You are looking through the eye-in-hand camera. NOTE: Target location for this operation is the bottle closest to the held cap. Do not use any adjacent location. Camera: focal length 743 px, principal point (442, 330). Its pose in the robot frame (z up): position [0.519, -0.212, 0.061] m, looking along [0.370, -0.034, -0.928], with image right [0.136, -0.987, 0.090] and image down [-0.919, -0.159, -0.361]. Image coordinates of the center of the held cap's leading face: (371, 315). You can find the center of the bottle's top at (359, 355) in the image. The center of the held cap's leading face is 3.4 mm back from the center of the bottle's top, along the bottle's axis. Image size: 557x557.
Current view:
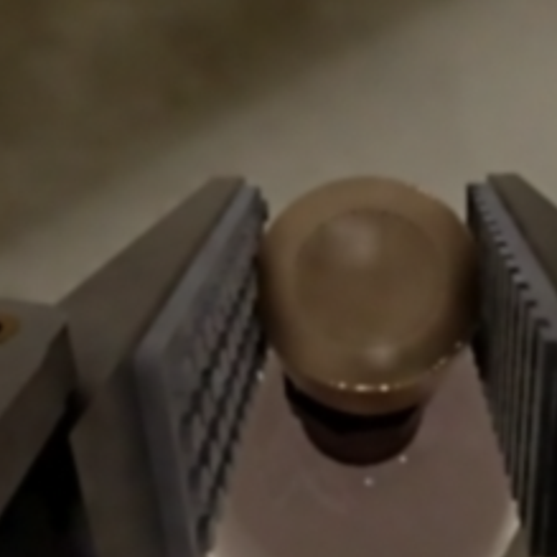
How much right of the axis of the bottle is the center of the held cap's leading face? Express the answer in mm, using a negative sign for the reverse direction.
1.8
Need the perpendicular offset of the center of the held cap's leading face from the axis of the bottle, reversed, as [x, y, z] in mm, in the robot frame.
[-5.1, 0.8, 0.0]
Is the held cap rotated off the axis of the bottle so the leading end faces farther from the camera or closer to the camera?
farther
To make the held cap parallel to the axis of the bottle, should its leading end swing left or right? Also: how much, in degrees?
1.4° left
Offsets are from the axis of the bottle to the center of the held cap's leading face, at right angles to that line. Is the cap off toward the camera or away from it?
away
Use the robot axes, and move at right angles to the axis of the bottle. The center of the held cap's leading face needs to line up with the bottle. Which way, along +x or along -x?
-x
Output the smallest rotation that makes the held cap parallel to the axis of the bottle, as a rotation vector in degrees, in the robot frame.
[1, 3, 0]
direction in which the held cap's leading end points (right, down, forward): [-0.07, 0.31, 0.95]
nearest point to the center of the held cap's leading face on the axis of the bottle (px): (359, 347)
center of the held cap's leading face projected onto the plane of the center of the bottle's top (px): (371, 324)
